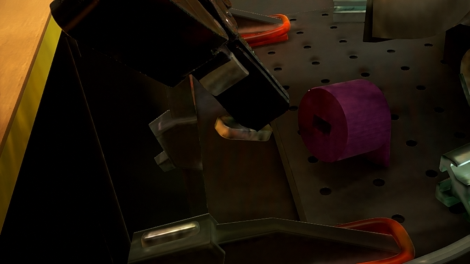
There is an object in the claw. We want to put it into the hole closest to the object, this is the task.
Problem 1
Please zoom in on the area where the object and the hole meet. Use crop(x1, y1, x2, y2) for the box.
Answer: crop(190, 30, 360, 200)
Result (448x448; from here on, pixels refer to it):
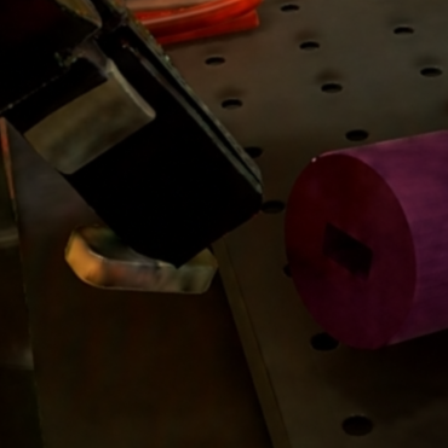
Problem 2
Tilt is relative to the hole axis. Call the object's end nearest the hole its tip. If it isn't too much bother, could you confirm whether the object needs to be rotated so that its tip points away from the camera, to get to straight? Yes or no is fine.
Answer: No
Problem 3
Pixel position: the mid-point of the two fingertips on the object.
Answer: (218, 225)
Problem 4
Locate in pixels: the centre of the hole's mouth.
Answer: (346, 251)
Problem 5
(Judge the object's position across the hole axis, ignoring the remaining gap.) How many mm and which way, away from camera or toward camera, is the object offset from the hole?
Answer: 3.9 mm away from the camera.
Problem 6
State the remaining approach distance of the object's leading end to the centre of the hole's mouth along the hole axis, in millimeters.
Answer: 27.2 mm
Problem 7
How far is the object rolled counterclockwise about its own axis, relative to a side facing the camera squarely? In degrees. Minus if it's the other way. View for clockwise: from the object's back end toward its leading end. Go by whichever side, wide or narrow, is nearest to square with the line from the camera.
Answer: -31.4
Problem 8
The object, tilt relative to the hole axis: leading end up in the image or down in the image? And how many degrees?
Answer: 13.6° down
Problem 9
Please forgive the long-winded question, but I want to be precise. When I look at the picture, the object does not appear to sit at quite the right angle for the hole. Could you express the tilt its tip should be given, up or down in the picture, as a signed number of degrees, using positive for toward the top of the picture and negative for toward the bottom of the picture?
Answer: +13.6°
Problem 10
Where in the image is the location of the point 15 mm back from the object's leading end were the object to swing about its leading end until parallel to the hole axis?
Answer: (130, 280)
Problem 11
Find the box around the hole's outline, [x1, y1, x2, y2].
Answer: [321, 220, 373, 283]
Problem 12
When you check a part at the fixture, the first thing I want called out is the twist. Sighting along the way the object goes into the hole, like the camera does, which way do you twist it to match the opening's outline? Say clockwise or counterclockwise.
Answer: counterclockwise
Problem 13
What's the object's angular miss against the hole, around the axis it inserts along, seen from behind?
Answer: 8.4 degrees clockwise
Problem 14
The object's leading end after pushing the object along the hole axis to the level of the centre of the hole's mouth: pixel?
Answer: (328, 235)
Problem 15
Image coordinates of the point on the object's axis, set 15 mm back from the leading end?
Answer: (131, 258)
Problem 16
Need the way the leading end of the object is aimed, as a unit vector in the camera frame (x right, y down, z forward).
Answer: [0.83, 0.06, 0.55]
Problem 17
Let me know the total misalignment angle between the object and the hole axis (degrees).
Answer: 14.2
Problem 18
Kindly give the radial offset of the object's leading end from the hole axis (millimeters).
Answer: 5.3
